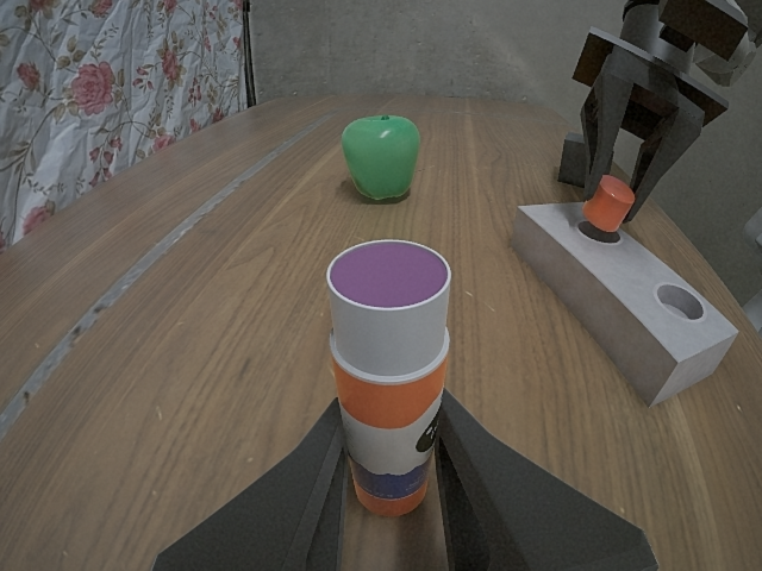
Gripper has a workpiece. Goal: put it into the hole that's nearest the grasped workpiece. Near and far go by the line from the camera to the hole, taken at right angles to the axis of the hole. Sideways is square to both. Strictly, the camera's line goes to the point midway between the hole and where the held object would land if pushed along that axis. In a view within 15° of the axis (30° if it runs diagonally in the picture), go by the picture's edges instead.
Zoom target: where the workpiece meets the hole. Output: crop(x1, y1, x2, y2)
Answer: crop(530, 140, 650, 260)
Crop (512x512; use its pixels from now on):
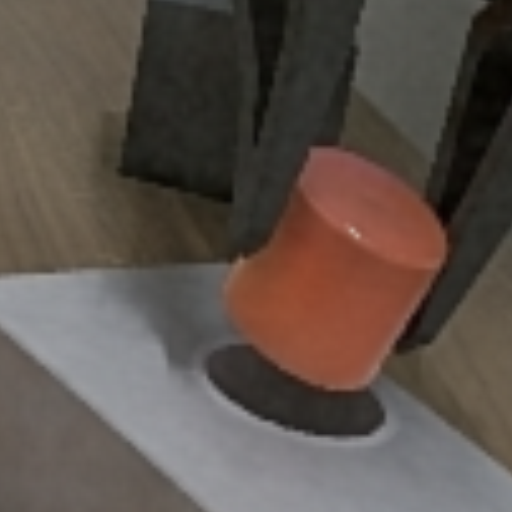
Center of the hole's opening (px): x=295, y=388
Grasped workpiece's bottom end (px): x=299, y=327
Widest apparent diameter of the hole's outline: 188 px
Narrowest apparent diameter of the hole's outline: 76 px
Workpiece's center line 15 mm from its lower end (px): x=344, y=254
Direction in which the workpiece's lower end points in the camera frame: [-0.10, 0.61, 0.78]
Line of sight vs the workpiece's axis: 61°
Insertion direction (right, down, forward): [0.02, 0.81, 0.59]
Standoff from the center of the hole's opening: 10.0 mm
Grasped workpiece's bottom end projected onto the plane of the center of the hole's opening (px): x=284, y=385
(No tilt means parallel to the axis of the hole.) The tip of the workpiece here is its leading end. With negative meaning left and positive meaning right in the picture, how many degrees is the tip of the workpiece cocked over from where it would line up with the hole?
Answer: -15°
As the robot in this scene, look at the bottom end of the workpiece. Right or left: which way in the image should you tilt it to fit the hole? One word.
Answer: right
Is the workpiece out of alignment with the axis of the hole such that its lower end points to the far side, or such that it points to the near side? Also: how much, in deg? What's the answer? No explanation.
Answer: 9° to the far side
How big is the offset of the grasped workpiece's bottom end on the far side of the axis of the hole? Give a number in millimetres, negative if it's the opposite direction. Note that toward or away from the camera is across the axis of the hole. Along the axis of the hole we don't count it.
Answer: 0.0
